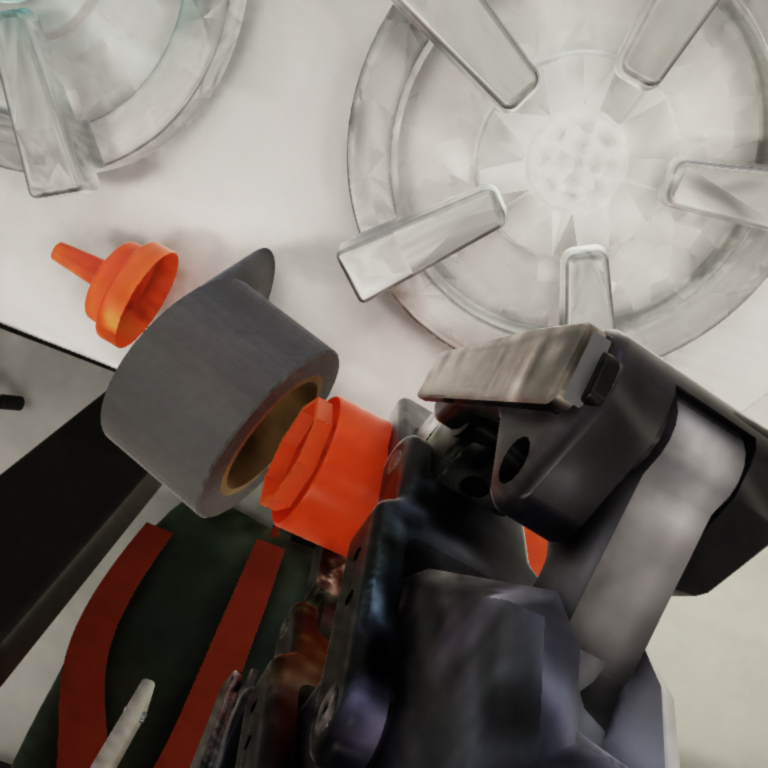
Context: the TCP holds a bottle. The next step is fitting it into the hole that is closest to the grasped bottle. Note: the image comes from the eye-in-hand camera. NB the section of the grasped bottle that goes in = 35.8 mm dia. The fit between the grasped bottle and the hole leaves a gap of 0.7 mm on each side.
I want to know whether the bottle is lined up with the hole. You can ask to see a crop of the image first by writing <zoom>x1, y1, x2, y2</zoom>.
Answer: <zoom>130, 310, 420, 600</zoom>
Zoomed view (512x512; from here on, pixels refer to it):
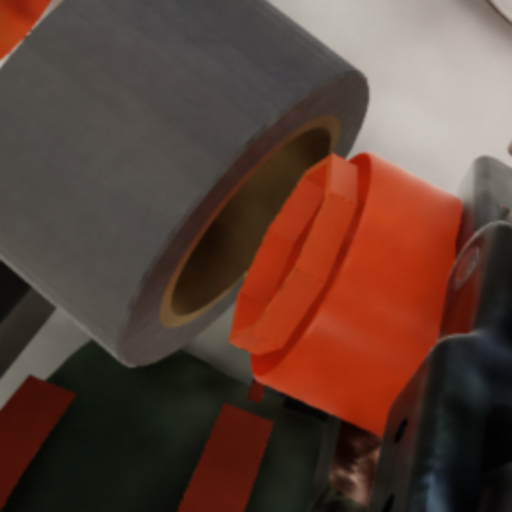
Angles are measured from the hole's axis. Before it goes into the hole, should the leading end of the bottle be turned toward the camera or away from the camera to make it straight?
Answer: away
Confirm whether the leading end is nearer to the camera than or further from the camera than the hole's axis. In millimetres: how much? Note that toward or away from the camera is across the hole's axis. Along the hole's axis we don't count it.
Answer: 19.5 mm nearer
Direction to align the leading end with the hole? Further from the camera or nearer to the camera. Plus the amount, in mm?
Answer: 19.5 mm further
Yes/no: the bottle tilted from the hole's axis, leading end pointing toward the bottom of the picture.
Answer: yes
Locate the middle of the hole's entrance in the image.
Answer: [254, 221]
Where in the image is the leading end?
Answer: [280, 246]
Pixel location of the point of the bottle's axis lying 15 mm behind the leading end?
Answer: [372, 293]
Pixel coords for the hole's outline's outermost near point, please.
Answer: [228, 200]
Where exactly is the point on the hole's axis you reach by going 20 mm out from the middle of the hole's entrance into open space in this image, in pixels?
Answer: [352, 300]
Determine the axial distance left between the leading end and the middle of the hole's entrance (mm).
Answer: 10.4
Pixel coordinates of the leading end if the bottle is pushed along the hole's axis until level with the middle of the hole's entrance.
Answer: [225, 202]
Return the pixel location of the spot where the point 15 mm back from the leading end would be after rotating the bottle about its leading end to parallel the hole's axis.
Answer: [363, 313]
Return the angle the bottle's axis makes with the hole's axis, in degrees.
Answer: 27.4
